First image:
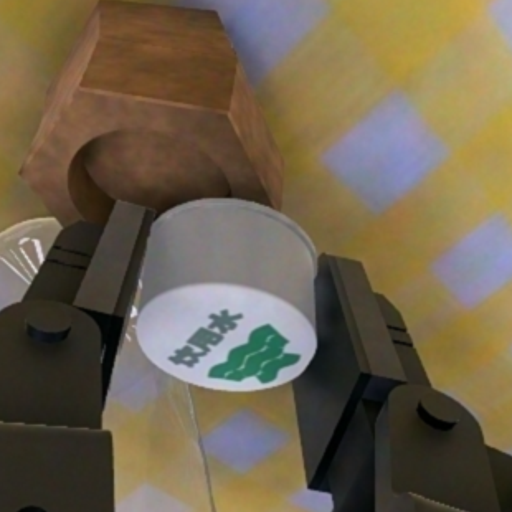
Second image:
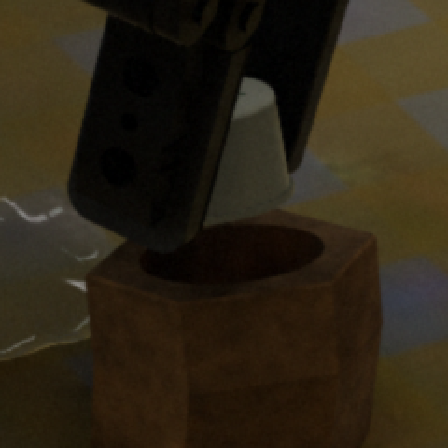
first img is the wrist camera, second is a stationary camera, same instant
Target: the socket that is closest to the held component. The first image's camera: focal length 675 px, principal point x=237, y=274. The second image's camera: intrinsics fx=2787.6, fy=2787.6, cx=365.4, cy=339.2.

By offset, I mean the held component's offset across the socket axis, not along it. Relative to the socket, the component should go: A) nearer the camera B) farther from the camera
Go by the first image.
B

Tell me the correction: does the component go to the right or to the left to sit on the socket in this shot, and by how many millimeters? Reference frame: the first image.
To the left, 16.9 millimeters

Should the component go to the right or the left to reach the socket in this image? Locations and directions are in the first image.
The left

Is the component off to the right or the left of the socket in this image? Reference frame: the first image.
The right
